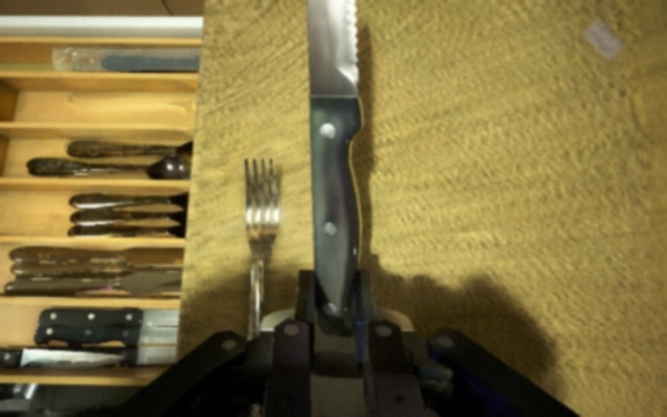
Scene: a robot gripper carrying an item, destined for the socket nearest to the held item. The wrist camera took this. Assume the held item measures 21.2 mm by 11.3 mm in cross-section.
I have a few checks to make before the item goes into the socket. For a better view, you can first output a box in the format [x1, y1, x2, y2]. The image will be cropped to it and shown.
[200, 177, 440, 417]
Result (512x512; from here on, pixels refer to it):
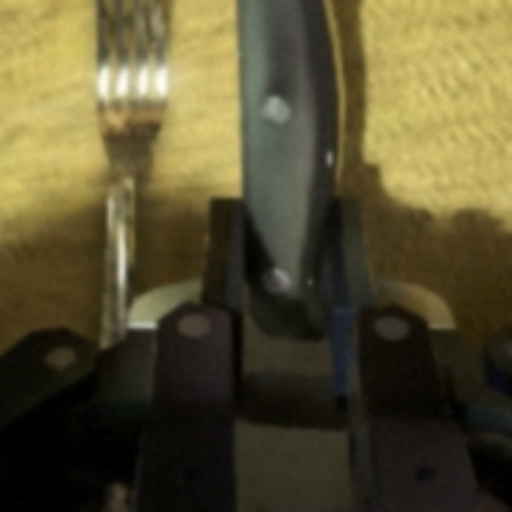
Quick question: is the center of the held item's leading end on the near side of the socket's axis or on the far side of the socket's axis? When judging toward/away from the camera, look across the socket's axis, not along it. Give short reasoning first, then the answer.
Leading end at (298, 328), socket at (297, 399)
Gap along the axis ≈ 13.5 mm
Pushed straight in, it lands at (299, 376)
Its miss has a component of 23.0 px to the far side
Scale that way ≈ 3.37 px/mm
Offset = 23.0 / 3.37 = 6.8 mm
=> Far side
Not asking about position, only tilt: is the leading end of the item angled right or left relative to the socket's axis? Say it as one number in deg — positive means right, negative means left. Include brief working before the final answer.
Leading end at (298, 328)
50 mm back along its center line: (296, 124)
If it were straight, that would be at (291, 123)
The difference has a component of 4.4 px right
At about 5.12 px/mm, that's 4.4 / 5.12 = 0.9 mm
Its tail end leans asin(0.9 / 50) = 1° that way, so its leading end points left
=> -1
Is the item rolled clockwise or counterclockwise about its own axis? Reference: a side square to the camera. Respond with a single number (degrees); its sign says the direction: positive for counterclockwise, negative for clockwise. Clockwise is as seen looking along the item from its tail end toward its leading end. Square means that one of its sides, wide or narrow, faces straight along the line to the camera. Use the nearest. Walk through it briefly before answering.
Across its leading end, its midline runs from (266, 325) to (330, 332)
Square to the camera, that would run from (265, 328) to (330, 328)
So it's rolled about 9° clockwise
=> -9
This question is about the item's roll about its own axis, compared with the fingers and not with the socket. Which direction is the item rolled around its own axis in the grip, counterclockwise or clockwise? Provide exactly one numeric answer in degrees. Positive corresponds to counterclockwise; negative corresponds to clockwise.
-11
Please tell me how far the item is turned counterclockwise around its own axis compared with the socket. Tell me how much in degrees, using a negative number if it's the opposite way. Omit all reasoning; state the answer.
-2
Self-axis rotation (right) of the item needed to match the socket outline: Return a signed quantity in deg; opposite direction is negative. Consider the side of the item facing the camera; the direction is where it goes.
+2
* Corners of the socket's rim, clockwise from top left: (245, 369), (357, 378), (353, 433), (232, 423)
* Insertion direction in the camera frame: [0.03, 0.92, 0.38]
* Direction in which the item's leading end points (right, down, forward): [0.01, 0.92, 0.39]
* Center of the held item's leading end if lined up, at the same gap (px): (295, 350)
